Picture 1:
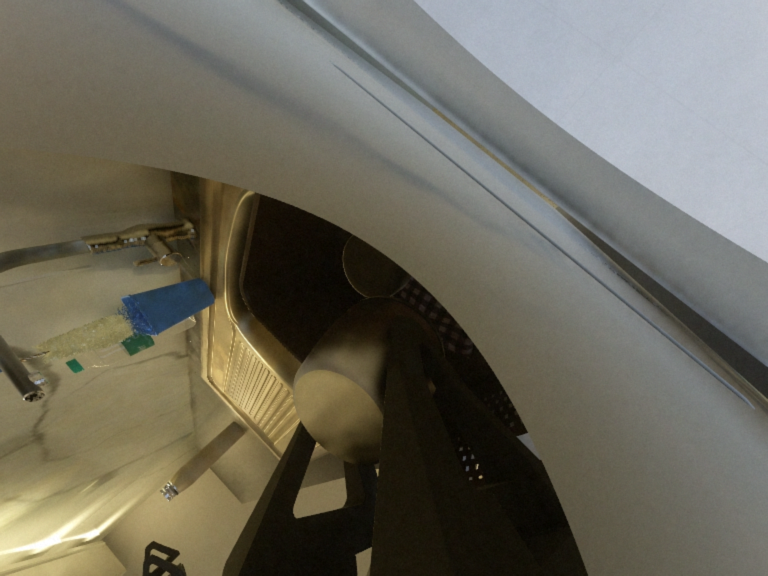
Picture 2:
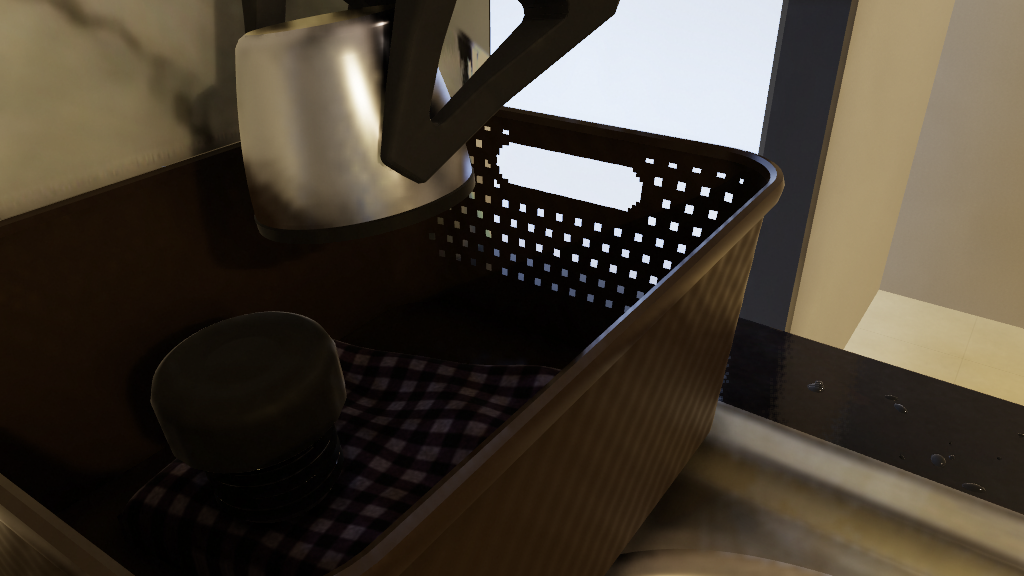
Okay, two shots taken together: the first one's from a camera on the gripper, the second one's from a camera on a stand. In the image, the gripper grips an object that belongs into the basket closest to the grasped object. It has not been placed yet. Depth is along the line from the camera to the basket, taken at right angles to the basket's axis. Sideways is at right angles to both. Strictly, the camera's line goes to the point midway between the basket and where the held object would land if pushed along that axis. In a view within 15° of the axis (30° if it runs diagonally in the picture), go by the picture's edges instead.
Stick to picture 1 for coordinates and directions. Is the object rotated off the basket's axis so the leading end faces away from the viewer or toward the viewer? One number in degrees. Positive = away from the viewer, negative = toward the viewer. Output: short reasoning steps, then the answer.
If it were straight, the object would be seen about 48° from end-on
It's seen about 38° from end-on
Its back end leans 48 - 38 = 10° toward the viewer, so its leading end points away from the viewer
So: +10

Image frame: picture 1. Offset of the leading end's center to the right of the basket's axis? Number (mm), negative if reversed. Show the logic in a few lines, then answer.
Leading end at (388, 348), basket at (388, 340)
Gap along the axis ≈ 6.0 mm
Pushed straight in, it lands at (392, 341)
Its miss has a component of 4.6 px to the right
Scale that way ≈ 1.65 px/mm
Offset = 4.6 / 1.65 = 2.8 mm
So: +2.8
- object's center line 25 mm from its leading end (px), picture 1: (369, 374)
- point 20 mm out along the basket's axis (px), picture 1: (372, 361)
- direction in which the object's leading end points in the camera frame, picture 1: [0.39, -0.28, 0.88]
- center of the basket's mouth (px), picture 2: (367, 224)
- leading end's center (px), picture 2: (368, 202)
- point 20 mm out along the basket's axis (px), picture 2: (361, 161)
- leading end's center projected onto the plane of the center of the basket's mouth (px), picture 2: (370, 220)
